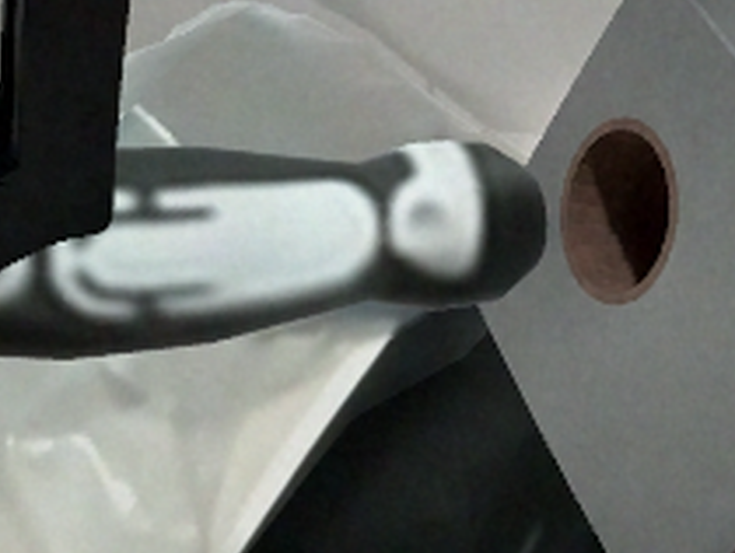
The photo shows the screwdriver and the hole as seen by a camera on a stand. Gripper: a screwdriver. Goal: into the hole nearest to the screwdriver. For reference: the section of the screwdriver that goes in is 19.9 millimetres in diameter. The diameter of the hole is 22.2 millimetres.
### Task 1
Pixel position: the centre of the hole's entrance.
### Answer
(615, 210)
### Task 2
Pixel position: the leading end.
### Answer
(518, 218)
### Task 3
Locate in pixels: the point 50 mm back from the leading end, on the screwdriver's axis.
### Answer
(126, 249)
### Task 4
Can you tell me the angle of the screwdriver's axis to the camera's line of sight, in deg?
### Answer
59°
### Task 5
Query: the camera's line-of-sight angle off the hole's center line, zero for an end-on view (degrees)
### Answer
51°
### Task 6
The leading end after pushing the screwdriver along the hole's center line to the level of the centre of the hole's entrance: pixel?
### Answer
(609, 225)
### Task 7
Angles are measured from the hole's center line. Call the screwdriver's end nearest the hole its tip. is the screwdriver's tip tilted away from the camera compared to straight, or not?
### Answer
no
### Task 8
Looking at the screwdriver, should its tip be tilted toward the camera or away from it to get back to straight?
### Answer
away
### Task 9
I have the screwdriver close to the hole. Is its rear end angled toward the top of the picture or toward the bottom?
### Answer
Bottom
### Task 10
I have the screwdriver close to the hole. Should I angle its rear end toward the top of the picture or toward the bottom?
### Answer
Top
